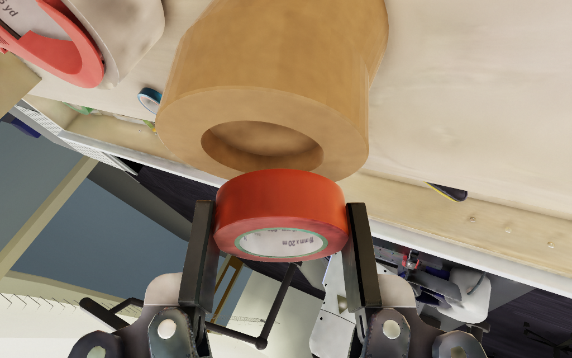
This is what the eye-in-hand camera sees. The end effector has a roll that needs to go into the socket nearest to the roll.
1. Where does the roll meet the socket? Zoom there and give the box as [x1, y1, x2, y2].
[70, 10, 390, 330]
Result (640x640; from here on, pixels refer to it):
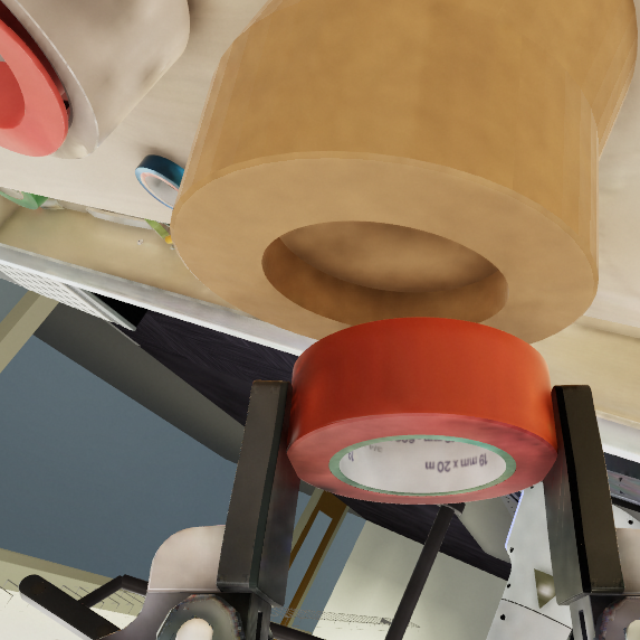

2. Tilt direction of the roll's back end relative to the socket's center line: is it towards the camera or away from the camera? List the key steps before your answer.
Leading end at (421, 381)
10 mm back along its center line: (421, 426)
If it were straight, that would be at (416, 428)
The difference has a component of 1.9 px towards the camera
At about 1.1 px/mm, that's 1.9 / 1.1 = 1.7 mm
Its back end leans asin(1.7 / 10) = 10° that way, so its leading end points away from the camera
Answer: towards

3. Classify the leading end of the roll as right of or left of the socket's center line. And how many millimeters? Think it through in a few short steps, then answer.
Leading end at (421, 381), socket at (386, 287)
Gap along the axis ≈ 20.1 mm
Pushed straight in, it lands at (430, 295)
Its miss has a component of 45.4 px right
Scale that way ≈ 4.52 px/mm
Offset = 45.4 / 4.52 = 10.0 mm
Answer: right, 10.0 mm

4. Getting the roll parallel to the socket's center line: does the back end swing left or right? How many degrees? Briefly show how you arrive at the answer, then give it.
Leading end at (421, 381)
10 mm back along its center line: (421, 426)
If it were straight, that would be at (416, 428)
The difference has a component of 4.5 px right
At about 4.91 px/mm, that's 4.5 / 4.91 = 0.9 mm
Its back end leans asin(0.9 / 10) = 5° that way, so its leading end points left
Answer: left, 5 deg

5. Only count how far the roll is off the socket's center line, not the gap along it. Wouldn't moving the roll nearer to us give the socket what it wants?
Yes
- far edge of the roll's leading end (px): (413, 429)
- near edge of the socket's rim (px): (389, 222)
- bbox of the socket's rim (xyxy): [261, 221, 508, 332]
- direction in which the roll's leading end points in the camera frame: [-0.01, -0.86, 0.51]
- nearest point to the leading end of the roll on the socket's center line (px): (373, 374)
